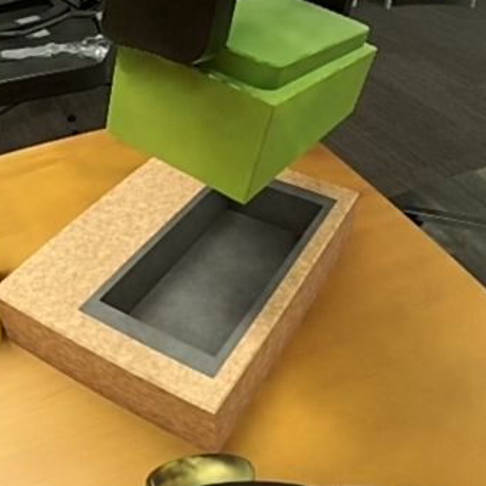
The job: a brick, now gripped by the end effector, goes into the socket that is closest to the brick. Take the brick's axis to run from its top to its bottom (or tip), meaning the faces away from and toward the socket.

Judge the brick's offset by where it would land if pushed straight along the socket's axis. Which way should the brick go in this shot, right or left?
It should go left.
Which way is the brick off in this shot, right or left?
It's off to the right.
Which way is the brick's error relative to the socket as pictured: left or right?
Right
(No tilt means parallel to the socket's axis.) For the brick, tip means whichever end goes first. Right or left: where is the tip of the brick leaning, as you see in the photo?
left
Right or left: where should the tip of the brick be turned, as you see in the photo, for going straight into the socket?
right
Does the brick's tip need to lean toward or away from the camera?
It needs to lean away from the camera.
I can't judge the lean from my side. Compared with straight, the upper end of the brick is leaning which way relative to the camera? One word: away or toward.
away
